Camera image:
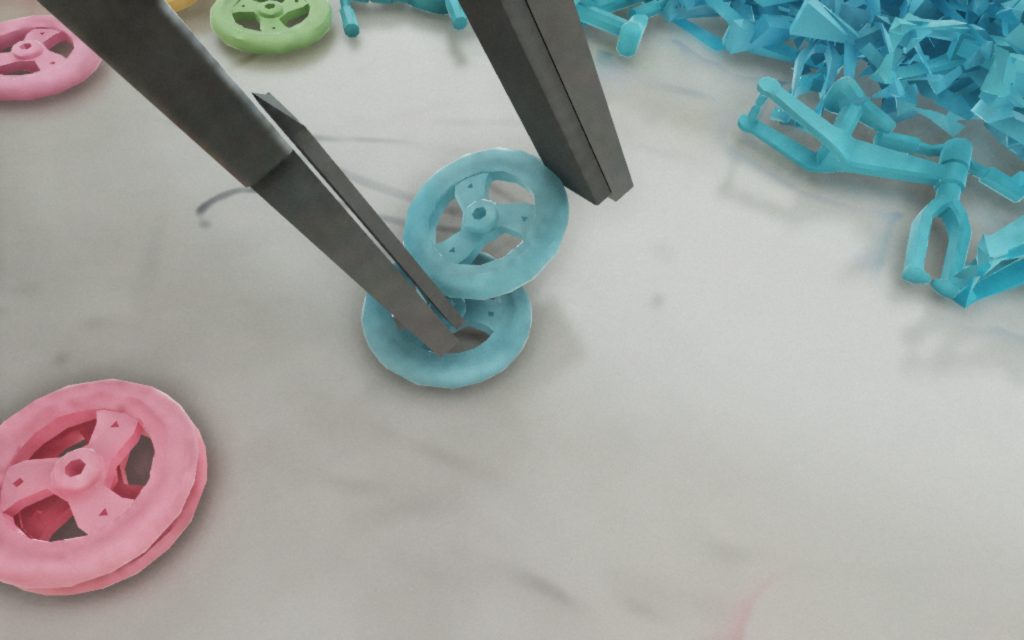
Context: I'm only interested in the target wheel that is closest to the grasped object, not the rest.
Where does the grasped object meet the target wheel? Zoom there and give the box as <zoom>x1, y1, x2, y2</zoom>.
<zoom>300, 80, 740, 520</zoom>
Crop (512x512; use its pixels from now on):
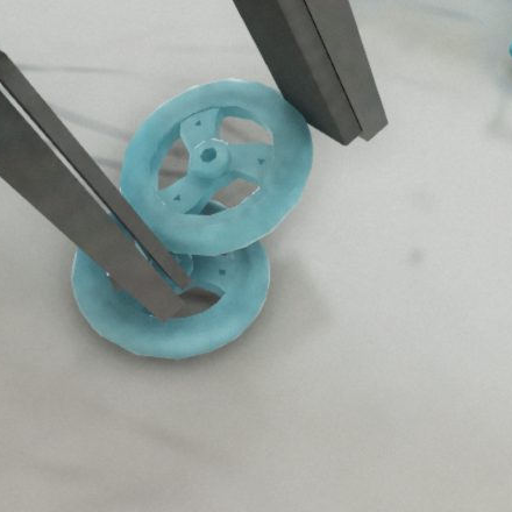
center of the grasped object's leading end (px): [219, 173]
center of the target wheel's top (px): [171, 261]
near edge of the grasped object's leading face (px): [225, 258]
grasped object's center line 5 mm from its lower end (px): [208, 154]
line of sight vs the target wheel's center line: 37°
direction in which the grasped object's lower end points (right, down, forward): [0.29, 0.43, 0.86]
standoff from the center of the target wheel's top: 7.5 mm
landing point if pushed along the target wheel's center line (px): [217, 205]
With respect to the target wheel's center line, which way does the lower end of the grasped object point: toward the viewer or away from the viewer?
away
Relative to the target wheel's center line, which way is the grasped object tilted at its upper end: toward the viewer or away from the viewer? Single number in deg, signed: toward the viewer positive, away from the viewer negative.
+9
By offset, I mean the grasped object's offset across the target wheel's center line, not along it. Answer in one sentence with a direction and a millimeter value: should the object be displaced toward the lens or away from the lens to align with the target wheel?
It should be displaced 11.5 mm toward the lens.
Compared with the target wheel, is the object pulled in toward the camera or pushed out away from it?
Pushed out
